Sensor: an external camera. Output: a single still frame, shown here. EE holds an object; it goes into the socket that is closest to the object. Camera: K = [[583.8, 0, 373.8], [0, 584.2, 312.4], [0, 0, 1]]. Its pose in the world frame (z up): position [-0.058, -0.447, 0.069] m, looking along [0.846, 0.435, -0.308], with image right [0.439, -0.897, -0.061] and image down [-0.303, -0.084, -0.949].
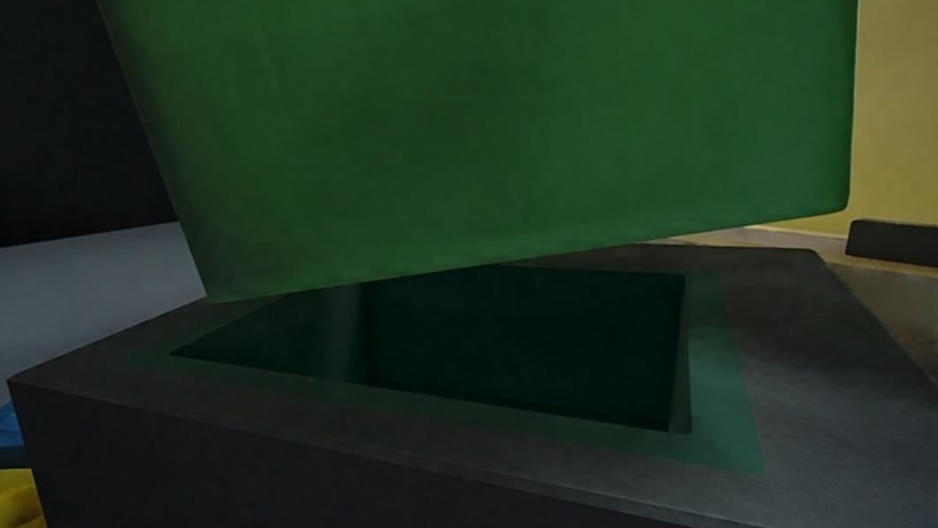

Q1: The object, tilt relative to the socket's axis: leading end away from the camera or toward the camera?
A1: Away
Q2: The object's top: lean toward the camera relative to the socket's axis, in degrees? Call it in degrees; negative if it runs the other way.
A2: 5
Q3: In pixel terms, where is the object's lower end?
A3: (496, 198)
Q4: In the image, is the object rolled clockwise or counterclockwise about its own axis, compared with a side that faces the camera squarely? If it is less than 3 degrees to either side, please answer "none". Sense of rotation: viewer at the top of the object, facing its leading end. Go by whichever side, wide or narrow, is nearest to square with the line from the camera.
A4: Clockwise
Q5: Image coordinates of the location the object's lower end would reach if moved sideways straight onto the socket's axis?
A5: (454, 198)
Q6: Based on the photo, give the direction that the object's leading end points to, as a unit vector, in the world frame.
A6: [0.13, -0.14, -0.98]
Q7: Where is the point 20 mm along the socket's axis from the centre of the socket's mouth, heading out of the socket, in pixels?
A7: (454, 169)
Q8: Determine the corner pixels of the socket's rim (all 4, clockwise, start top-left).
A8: (165, 354), (361, 258), (684, 274), (692, 436)
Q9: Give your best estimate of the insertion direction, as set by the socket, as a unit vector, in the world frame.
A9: [0.00, 0.00, -1.00]
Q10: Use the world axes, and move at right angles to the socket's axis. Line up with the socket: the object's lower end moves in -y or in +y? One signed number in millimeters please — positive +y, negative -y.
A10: 5.8
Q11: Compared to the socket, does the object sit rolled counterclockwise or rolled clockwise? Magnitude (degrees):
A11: Counterclockwise, 9 degrees
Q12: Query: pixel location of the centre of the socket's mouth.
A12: (456, 309)
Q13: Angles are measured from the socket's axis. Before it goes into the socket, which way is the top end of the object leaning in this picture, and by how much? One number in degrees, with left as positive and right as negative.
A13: 10°
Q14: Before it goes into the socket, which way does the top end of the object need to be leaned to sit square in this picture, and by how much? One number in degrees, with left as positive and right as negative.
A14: -10°
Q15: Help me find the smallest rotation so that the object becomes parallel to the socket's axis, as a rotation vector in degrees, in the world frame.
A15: [8, 8, 0]
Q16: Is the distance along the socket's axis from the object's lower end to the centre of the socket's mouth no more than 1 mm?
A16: No
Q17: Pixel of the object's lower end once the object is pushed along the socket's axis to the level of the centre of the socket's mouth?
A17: (495, 312)
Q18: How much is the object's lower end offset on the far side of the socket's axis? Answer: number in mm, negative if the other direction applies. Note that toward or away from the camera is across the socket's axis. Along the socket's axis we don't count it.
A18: -1.7
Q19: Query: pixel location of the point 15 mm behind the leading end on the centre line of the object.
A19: (476, 81)
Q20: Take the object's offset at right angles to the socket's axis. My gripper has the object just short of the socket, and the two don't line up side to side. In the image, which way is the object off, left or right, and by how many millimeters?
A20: Right, 5.6 mm
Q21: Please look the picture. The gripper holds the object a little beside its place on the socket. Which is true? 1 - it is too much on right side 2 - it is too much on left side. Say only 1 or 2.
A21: 1
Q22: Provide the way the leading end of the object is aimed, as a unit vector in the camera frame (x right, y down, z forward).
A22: [0.24, 0.90, 0.35]
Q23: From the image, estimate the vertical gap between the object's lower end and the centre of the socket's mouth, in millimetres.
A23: 16.1 mm
